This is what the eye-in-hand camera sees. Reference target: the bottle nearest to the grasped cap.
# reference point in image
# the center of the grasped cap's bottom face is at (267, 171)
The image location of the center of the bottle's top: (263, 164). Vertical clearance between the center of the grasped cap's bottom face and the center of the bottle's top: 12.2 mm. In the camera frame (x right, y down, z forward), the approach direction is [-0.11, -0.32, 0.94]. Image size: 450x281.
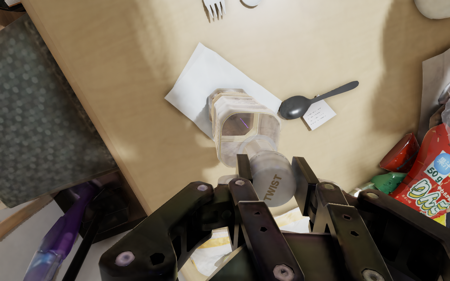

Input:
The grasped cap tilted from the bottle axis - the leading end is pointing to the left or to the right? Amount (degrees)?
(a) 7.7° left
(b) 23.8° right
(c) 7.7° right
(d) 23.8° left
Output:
c
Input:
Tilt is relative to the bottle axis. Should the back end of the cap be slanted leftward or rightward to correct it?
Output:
It should be slanted rightward.
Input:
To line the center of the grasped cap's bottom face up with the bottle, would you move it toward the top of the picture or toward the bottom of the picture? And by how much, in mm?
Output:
up, 0.2 mm
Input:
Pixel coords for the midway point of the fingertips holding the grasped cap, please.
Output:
(268, 168)
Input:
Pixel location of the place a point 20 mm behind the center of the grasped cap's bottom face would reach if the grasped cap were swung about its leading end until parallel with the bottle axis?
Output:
(276, 186)
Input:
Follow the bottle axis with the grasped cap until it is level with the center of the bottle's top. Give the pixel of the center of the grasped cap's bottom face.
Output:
(263, 164)
